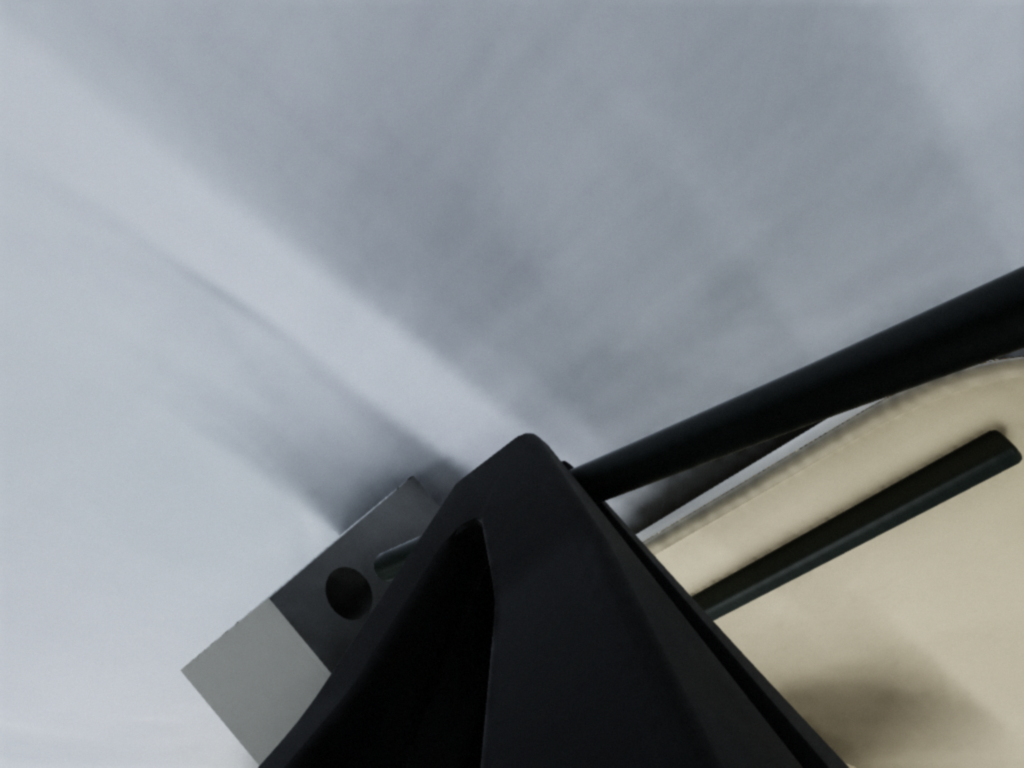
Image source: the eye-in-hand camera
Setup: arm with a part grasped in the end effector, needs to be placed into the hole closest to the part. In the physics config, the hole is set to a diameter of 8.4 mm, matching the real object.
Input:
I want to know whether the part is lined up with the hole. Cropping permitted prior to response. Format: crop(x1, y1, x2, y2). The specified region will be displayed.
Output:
crop(290, 520, 430, 660)
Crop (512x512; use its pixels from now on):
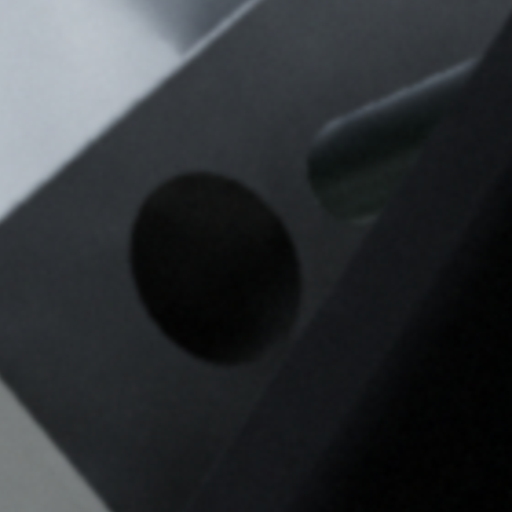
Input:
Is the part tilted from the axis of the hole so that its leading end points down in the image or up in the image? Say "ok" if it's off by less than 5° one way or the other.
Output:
up
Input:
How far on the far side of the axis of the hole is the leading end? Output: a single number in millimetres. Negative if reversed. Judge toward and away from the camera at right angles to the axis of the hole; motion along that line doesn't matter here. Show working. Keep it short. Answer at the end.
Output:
Leading end at (340, 175), hole at (218, 266)
Gap along the axis ≈ 4.9 mm
Pushed straight in, it lands at (271, 226)
Its miss has a component of 67.1 px away from the camera
Scale that way ≈ 18.49 px/mm
Offset = 67.1 / 18.49 = 3.6 mm
Final answer: 3.6
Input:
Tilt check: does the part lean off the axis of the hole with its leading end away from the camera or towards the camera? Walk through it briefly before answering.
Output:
If it were straight, the part would be seen about 46° from end-on
It's seen about 35° from end-on
Its rear end leans 46 - 35 = 11° towards the camera, so its leading end points away from the camera
Final answer: away
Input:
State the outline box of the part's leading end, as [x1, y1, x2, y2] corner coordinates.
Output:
[296, 123, 382, 227]
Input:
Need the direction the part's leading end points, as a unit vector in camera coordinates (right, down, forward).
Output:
[-0.68, 0.41, 0.60]
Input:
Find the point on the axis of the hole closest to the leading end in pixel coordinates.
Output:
(287, 214)
